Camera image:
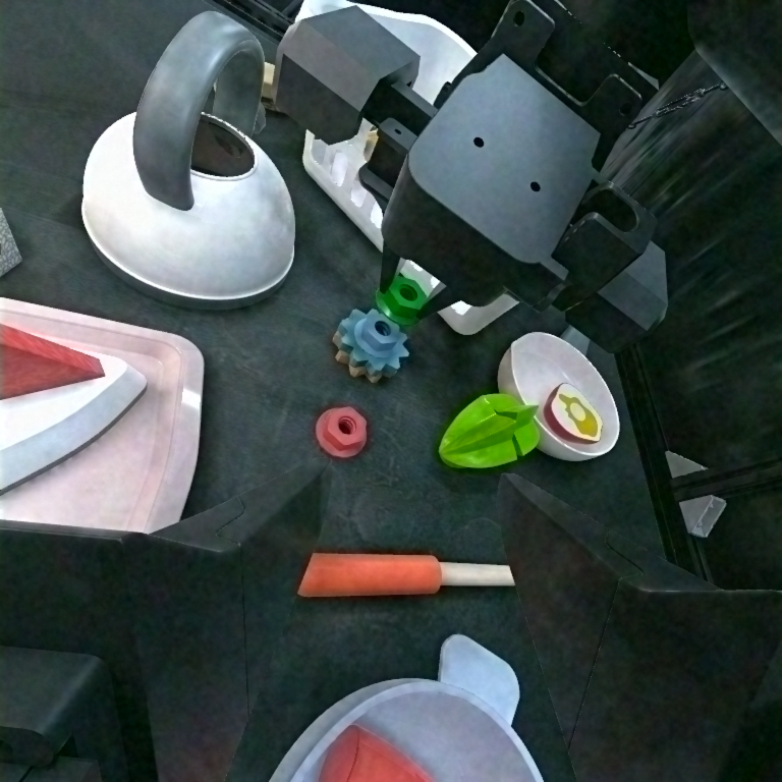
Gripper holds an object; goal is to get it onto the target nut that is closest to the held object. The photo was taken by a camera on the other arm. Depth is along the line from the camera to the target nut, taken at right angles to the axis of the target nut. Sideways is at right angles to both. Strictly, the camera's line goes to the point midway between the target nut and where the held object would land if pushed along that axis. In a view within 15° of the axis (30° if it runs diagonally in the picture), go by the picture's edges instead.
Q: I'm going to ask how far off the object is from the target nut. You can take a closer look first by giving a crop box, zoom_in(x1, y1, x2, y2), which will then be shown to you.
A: zoom_in(340, 250, 450, 360)
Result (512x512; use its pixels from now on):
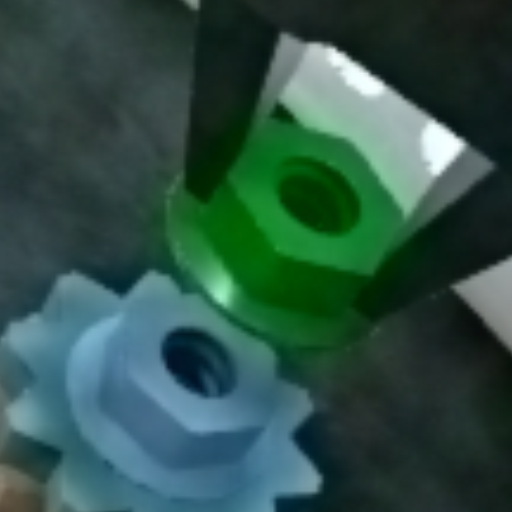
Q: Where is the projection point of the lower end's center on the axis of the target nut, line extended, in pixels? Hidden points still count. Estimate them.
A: (269, 264)
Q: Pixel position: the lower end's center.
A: (278, 253)
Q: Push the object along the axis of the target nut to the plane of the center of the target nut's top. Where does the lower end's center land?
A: (210, 350)
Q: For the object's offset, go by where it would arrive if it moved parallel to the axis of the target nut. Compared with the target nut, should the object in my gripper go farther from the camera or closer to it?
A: It should go closer to the camera.
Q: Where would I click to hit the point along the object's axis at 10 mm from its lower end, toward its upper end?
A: (310, 206)
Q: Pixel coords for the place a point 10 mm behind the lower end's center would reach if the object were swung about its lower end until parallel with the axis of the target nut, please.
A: (311, 205)
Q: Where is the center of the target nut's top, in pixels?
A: (201, 361)
